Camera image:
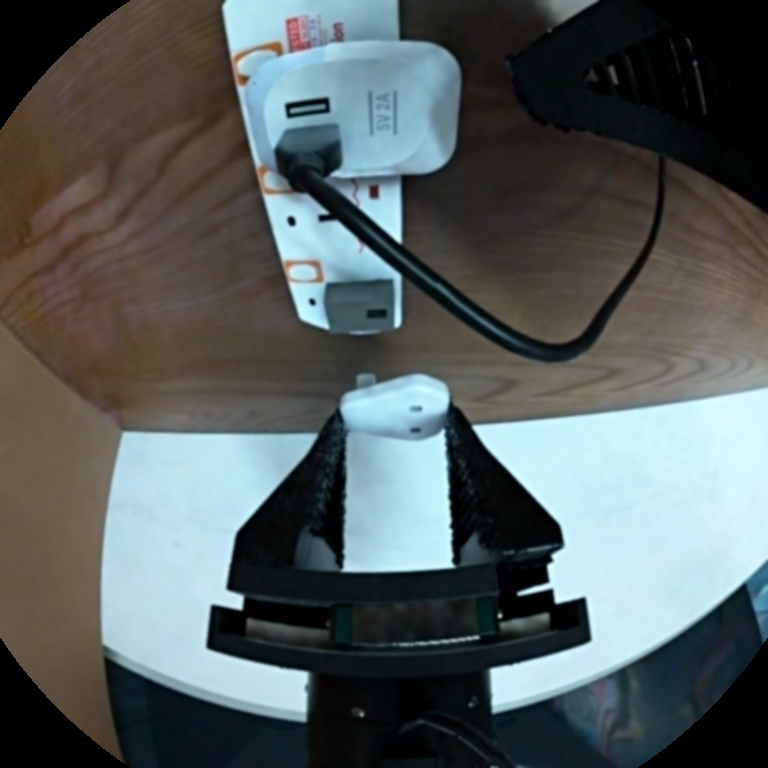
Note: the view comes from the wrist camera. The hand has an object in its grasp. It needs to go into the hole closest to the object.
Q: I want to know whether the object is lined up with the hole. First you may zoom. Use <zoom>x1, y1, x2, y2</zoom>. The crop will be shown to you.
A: <zoom>280, 300, 460, 480</zoom>
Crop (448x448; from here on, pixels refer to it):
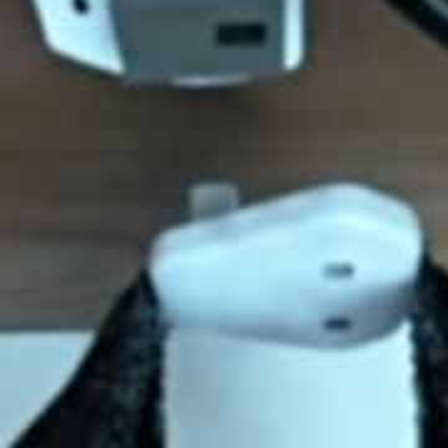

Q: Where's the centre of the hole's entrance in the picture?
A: (240, 34)

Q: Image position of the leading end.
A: (215, 186)

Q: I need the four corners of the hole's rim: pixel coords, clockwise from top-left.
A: (213, 24), (266, 22), (266, 44), (215, 47)

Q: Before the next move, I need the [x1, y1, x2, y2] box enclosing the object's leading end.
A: [194, 180, 235, 193]

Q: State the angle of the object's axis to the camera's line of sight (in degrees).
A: 53.1 degrees

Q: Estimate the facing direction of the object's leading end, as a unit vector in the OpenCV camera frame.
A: [0.00, -0.82, 0.58]

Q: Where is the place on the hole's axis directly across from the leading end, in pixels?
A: (244, 164)

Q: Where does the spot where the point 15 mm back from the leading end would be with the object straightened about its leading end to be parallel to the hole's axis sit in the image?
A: (215, 255)

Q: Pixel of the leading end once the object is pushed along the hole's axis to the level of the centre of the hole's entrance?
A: (215, 58)

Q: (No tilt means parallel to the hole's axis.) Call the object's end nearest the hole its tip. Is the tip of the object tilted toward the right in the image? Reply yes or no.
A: yes

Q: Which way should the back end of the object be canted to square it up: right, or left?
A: It should be canted right.

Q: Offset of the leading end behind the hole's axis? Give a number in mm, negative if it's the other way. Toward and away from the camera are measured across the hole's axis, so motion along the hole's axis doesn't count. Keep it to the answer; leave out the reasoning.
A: 7

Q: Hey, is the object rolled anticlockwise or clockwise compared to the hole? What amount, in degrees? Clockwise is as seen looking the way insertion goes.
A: Anticlockwise, 2.8 degrees

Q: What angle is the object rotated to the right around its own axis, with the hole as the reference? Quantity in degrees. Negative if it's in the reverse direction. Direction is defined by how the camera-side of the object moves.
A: -2.8

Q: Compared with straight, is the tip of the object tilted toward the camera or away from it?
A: The tip is tilted 2.8° away from the camera.

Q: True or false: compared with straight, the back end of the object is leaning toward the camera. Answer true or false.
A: true
